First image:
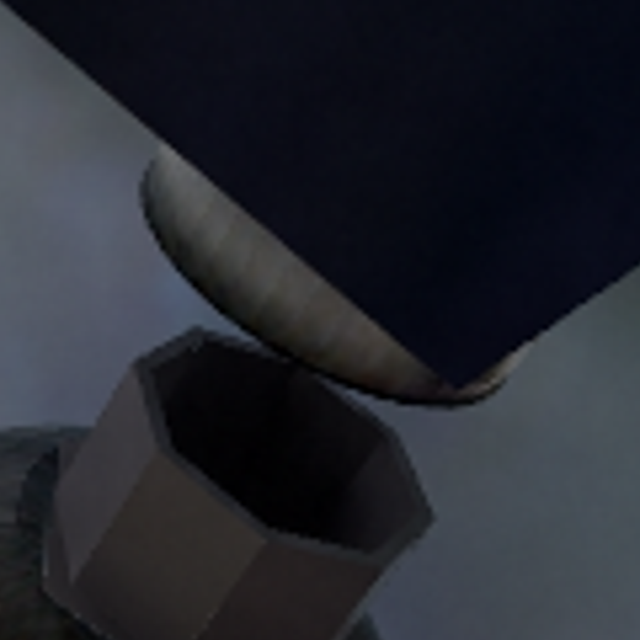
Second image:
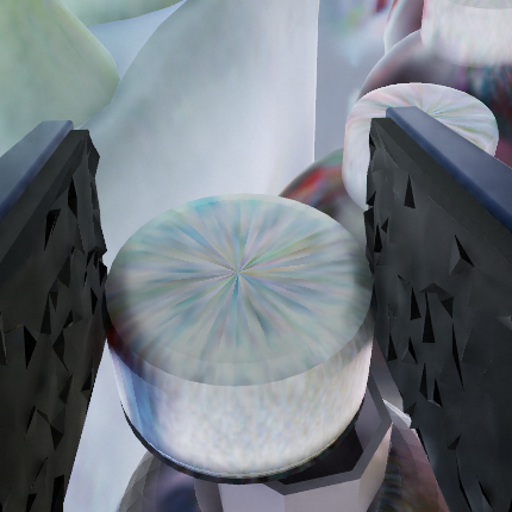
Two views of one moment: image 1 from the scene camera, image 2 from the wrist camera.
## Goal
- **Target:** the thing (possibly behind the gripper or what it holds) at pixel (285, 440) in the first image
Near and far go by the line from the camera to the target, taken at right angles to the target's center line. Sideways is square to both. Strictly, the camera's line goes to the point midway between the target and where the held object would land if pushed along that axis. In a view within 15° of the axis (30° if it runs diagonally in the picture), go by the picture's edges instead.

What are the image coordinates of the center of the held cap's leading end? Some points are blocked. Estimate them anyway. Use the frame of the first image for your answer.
(327, 266)
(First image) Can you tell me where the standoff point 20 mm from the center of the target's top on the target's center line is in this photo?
(420, 242)
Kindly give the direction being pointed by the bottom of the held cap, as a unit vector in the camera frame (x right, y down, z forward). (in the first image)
[-0.39, 0.75, 0.53]
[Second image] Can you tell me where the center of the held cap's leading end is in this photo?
(242, 371)
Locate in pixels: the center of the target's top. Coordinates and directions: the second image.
(297, 409)
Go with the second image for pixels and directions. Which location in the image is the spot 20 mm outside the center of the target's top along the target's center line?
(298, 313)
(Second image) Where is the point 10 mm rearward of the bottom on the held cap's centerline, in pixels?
(239, 320)
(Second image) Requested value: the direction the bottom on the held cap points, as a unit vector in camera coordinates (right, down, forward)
[0.03, 0.75, 0.67]
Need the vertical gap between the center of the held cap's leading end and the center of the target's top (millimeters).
11.6
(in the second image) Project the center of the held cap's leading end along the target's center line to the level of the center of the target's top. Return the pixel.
(245, 424)
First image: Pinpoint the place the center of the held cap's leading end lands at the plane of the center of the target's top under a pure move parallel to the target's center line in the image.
(256, 376)
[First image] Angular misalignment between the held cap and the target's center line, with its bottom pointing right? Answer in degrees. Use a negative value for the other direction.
1
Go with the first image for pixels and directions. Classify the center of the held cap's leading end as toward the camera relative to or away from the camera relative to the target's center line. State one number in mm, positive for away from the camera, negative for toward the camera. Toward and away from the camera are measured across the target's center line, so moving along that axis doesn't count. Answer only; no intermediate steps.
6.0
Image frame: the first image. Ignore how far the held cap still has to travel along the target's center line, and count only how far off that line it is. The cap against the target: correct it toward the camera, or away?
toward the camera
